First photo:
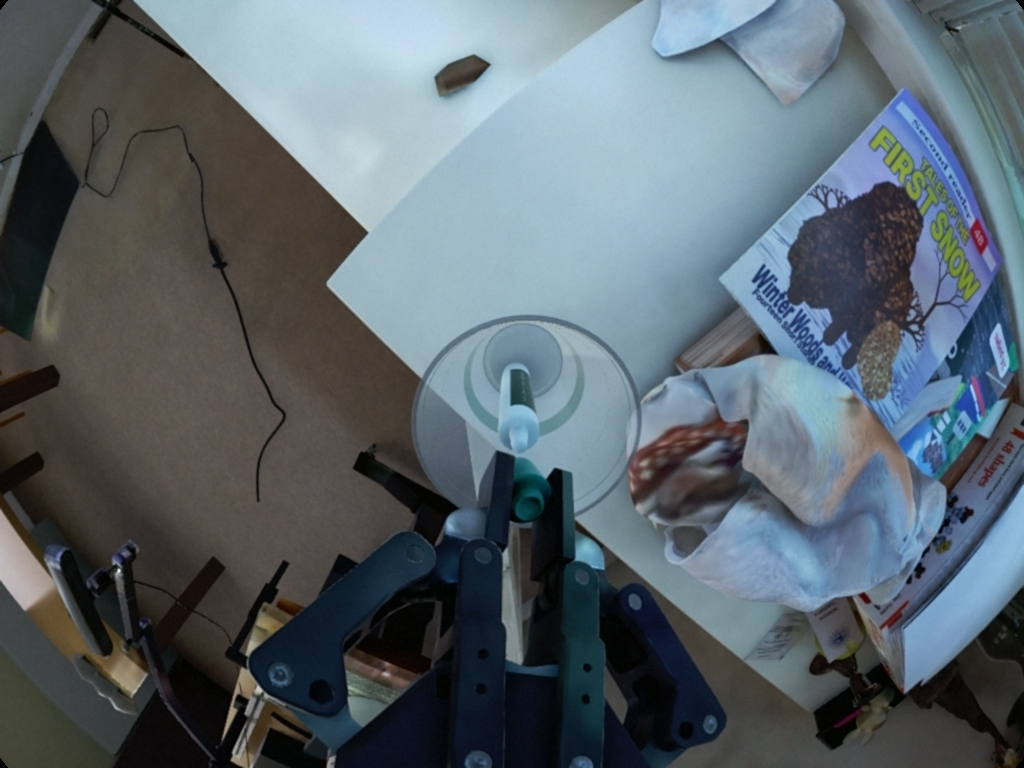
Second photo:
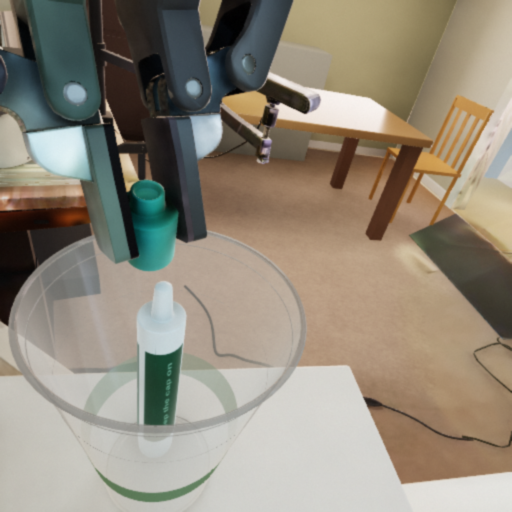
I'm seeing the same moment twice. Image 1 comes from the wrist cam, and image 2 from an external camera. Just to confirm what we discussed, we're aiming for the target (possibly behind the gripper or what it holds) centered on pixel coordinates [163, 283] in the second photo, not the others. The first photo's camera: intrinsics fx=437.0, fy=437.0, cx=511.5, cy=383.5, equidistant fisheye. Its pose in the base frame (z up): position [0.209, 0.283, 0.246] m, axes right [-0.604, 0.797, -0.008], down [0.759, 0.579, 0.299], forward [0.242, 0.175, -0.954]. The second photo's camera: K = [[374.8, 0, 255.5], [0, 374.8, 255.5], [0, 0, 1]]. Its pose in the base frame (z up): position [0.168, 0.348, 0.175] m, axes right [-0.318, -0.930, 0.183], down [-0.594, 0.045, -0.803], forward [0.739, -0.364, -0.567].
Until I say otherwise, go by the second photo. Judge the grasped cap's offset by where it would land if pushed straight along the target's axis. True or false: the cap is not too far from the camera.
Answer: False

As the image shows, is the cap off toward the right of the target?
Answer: No

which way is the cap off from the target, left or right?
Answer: left

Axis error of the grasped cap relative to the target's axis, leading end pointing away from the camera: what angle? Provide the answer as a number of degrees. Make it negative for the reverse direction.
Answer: 13

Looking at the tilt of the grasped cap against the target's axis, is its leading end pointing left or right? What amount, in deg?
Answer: Right, 2 degrees

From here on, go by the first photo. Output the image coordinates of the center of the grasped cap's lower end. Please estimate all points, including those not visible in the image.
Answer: [515, 478]

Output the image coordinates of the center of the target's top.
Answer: [519, 448]

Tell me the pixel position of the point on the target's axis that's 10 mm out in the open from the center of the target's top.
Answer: [519, 460]

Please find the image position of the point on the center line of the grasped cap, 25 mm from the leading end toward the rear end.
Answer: [528, 504]

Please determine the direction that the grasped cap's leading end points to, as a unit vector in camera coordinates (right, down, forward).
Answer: [-0.17, -0.16, 0.97]

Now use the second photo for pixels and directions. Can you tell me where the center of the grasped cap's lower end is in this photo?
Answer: [149, 251]

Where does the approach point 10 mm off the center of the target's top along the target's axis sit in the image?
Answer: [165, 260]

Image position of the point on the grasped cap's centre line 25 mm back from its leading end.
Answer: [147, 196]

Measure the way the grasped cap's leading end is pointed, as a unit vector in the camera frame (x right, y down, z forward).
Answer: [-0.19, 0.65, 0.73]

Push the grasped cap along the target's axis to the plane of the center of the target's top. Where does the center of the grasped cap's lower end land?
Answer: [148, 269]

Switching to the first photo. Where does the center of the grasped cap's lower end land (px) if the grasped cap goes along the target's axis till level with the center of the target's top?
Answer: [515, 468]

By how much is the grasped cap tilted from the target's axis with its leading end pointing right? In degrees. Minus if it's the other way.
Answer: -10
